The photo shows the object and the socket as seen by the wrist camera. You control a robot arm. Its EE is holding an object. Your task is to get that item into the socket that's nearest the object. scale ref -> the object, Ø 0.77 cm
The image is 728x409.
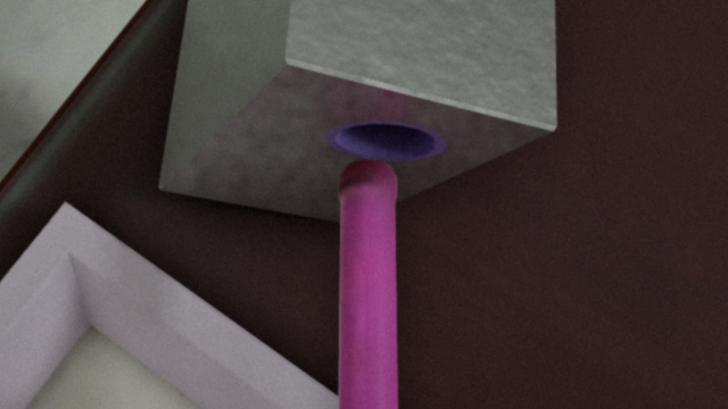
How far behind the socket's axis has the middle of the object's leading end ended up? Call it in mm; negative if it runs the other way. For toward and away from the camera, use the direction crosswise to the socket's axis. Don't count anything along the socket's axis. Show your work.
Leading end at (367, 167), socket at (386, 142)
Gap along the axis ≈ 3.0 mm
Pushed straight in, it lands at (369, 146)
Its miss has a component of 4.9 px away from the viewer
Scale that way ≈ 2.47 px/mm
Offset = 4.9 / 2.47 = 2.0 mm
Final answer: 2.0
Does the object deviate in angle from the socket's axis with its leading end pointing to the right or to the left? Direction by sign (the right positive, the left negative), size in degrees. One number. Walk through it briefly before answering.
Leading end at (367, 167)
20 mm back along its center line: (367, 319)
If it were straight, that would be at (357, 318)
The difference has a component of 10.8 px to the right
At about 7.99 px/mm, that's 10.8 / 7.99 = 1.4 mm
Its back end leans asin(1.4 / 20) = 4° that way, so its leading end points to the left
Final answer: -4
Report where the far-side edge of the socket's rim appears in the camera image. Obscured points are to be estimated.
(384, 158)
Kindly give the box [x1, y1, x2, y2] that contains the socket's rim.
[335, 124, 437, 158]
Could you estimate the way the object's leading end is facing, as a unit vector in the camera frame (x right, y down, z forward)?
[0.00, -0.93, 0.36]
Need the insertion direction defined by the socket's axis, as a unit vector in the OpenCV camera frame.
[0.07, -0.93, 0.35]
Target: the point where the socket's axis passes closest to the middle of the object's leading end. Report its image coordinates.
(384, 163)
